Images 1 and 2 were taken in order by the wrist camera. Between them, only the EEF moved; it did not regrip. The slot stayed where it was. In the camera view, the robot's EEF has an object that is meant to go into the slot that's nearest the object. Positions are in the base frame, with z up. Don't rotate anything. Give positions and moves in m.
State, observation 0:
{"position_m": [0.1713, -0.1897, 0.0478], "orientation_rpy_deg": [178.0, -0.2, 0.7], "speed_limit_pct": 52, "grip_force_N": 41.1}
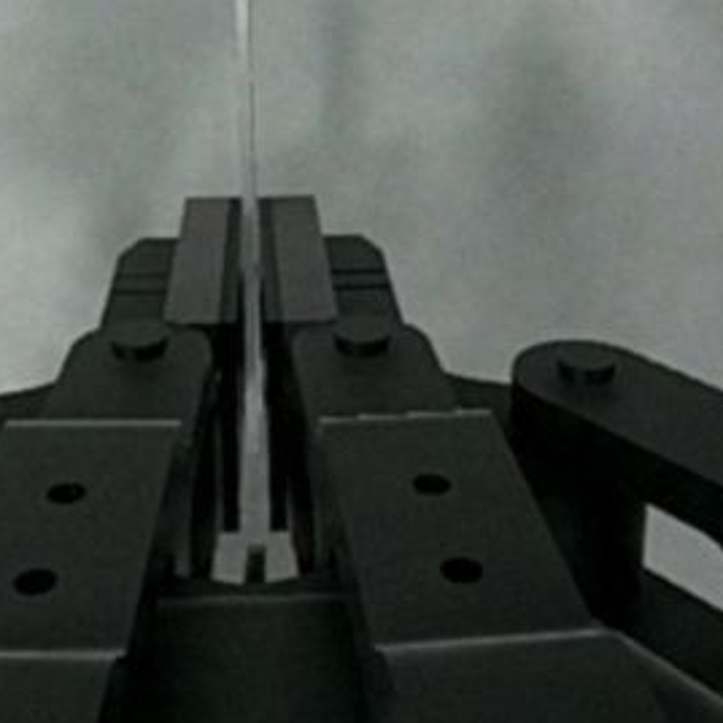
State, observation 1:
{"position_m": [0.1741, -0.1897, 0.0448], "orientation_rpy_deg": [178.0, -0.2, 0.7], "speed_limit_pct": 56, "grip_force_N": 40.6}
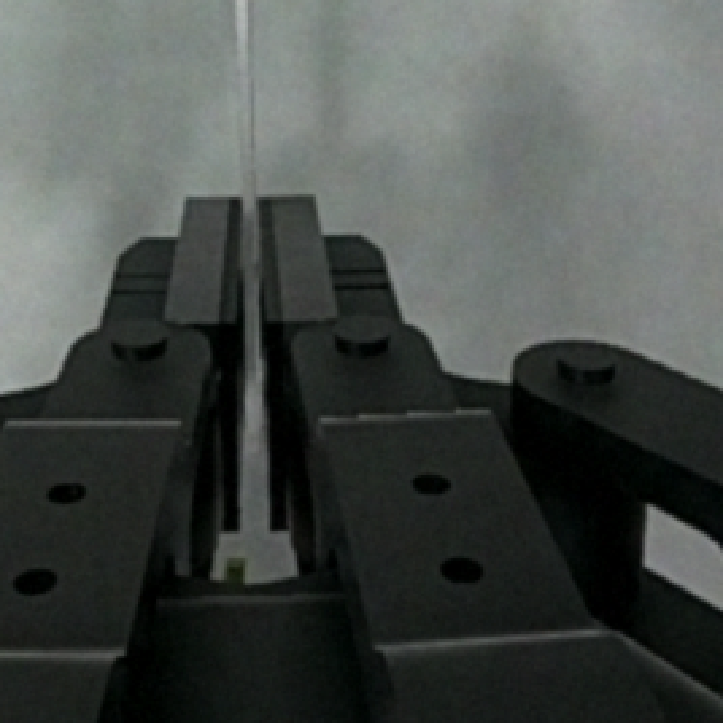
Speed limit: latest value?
56%
